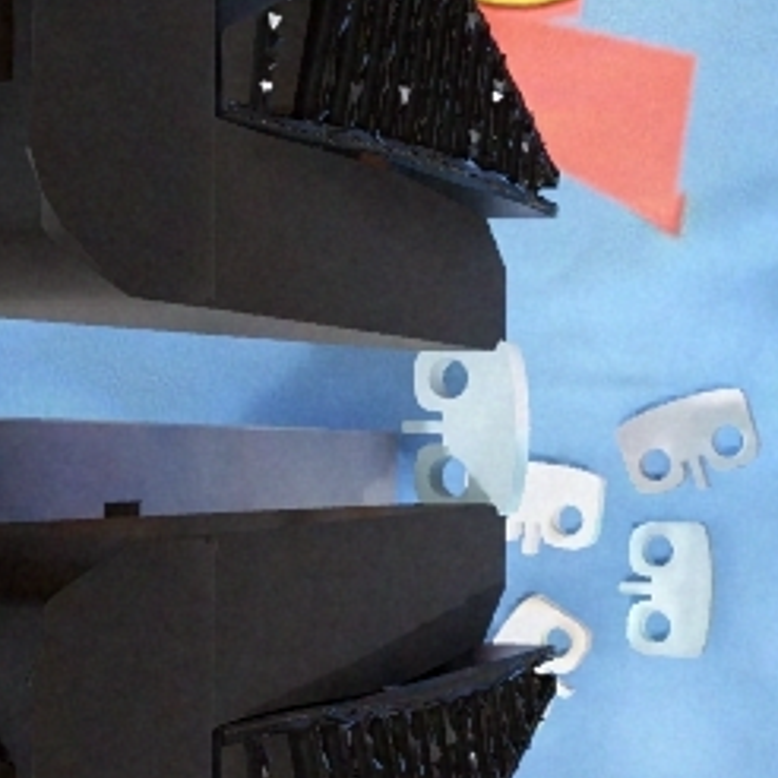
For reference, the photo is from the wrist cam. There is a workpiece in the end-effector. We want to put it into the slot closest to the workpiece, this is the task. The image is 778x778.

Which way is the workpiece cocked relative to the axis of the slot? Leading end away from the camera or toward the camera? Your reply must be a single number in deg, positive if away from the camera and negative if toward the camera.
6
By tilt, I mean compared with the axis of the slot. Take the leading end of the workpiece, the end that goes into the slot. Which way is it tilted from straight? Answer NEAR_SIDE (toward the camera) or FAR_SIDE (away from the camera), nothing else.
FAR_SIDE
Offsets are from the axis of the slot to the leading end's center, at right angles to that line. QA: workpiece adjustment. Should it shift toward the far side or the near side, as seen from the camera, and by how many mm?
Near side, 8.7 mm
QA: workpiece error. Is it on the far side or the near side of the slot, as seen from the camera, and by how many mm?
Far side, 8.7 mm
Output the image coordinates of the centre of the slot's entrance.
(120, 608)
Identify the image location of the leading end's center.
(409, 426)
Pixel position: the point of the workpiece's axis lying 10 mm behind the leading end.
(501, 427)
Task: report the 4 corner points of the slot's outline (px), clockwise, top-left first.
(103, 502), (140, 500), (136, 711), (99, 720)
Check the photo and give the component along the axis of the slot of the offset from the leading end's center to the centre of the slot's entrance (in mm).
24.9
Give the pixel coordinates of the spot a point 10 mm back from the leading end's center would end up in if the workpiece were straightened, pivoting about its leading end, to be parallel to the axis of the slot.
(505, 428)
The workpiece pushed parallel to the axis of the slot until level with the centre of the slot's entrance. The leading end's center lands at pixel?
(173, 421)
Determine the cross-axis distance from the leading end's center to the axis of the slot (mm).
21.0
